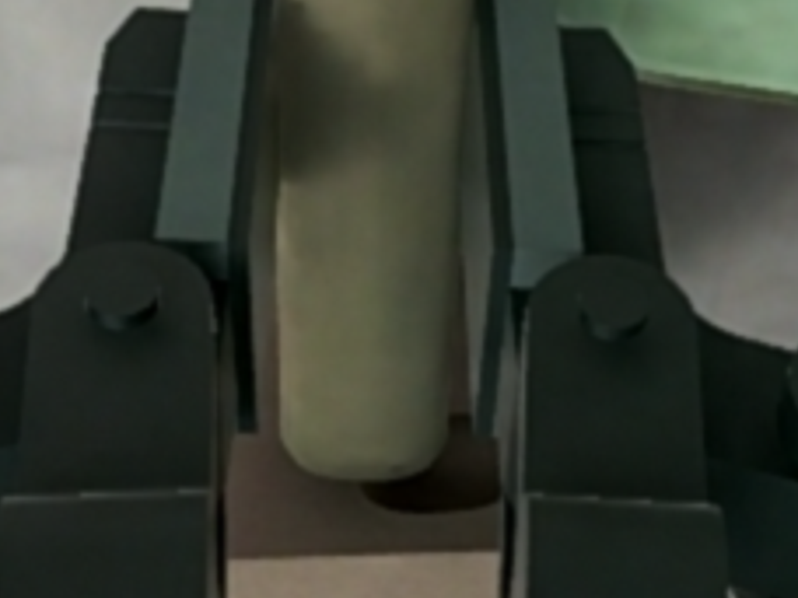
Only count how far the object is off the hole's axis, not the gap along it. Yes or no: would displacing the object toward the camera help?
Yes
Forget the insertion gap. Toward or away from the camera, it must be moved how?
Toward the camera
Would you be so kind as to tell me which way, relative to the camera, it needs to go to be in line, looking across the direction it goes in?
Toward the camera
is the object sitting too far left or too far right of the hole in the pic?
too far left
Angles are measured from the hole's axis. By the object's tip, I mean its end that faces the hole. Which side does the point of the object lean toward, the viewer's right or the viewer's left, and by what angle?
The viewer's left, 7°
